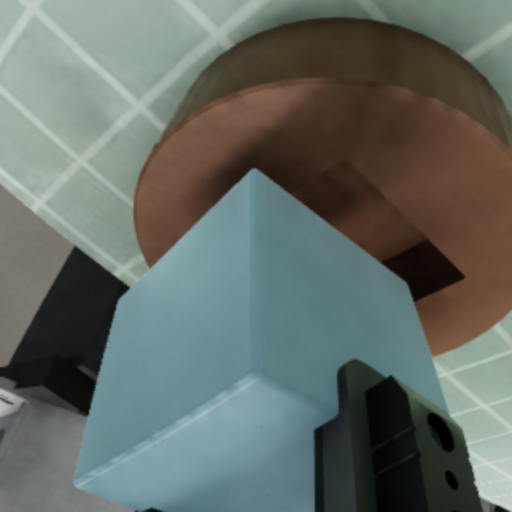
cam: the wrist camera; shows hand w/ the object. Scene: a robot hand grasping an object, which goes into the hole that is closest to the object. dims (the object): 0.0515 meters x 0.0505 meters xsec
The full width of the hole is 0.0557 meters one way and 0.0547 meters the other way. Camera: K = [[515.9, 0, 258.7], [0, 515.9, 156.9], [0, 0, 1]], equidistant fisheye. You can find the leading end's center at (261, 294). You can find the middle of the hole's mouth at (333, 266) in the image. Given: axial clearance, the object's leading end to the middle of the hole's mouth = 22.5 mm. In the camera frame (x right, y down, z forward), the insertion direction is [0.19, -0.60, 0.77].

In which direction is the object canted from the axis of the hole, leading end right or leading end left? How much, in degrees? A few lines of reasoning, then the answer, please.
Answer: Leading end at (261, 294)
50 mm back along its center line: (267, 485)
If it were straight, that would be at (210, 493)
The difference has a component of 54.3 px right
At about 5.52 px/mm, that's 54.3 / 5.52 = 9.8 mm
Its rear end leans asin(9.8 / 50) = 11° that way, so its leading end points left
Answer: 11° left
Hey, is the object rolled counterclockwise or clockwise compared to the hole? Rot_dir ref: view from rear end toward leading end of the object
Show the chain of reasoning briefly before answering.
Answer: Across its leading end, its midline runs from (177, 240) to (332, 337)
Matched to the hole, that would run from (180, 237) to (330, 339)
So it's rolled about 2° counterclockwise
Answer: counterclockwise
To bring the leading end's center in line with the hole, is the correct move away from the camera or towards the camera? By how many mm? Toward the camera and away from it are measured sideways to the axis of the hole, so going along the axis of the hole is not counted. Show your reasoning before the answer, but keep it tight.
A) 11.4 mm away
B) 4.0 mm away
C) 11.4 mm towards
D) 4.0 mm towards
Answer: Leading end at (261, 294), hole at (333, 266)
Gap along the axis ≈ 22.5 mm
Pushed straight in, it lands at (277, 229)
Its miss has a component of 27.4 px towards the camera
Scale that way ≈ 2.41 px/mm
Offset = 27.4 / 2.41 = 11.4 mm
Answer: A
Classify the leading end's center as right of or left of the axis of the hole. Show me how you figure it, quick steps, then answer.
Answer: Leading end at (261, 294), hole at (333, 266)
Gap along the axis ≈ 22.5 mm
Pushed straight in, it lands at (277, 229)
Its miss has a component of 61.3 px left
Scale that way ≈ 3.6 px/mm
Offset = 61.3 / 3.6 = 17.0 mm
Answer: left
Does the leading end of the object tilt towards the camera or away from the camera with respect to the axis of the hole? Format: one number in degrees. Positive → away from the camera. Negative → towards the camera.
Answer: +10
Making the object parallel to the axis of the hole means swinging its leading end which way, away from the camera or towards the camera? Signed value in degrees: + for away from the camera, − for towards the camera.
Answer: -10
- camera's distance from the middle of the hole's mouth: 14.8 cm
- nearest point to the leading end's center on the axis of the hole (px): (324, 331)
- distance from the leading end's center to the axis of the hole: 20.5 mm
